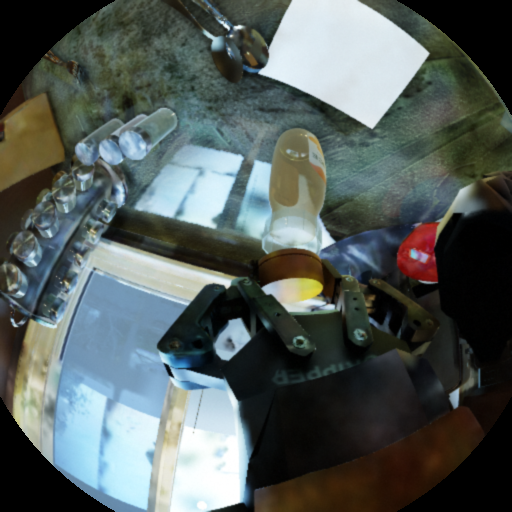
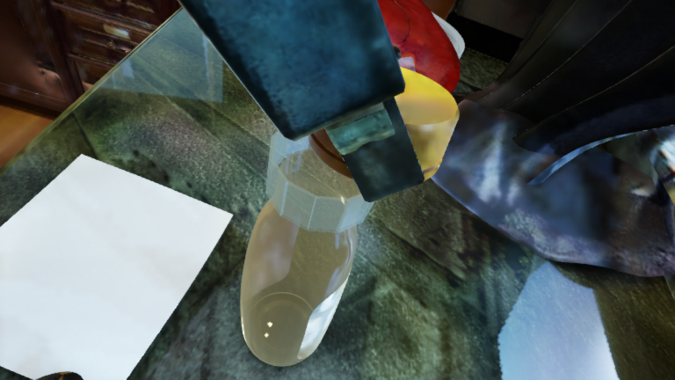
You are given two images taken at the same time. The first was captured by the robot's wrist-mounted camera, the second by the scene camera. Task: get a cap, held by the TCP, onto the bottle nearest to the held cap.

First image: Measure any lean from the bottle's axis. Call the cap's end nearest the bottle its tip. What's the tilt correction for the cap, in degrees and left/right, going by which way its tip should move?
10° right

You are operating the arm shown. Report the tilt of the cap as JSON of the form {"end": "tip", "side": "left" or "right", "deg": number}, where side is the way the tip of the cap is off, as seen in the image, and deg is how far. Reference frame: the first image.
{"end": "tip", "side": "left", "deg": 10}

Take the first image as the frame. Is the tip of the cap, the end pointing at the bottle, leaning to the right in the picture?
No

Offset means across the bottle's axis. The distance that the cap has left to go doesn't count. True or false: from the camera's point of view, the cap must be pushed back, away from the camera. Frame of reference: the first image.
False

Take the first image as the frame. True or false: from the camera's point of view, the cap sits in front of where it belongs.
False

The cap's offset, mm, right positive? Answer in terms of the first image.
-0.9 mm
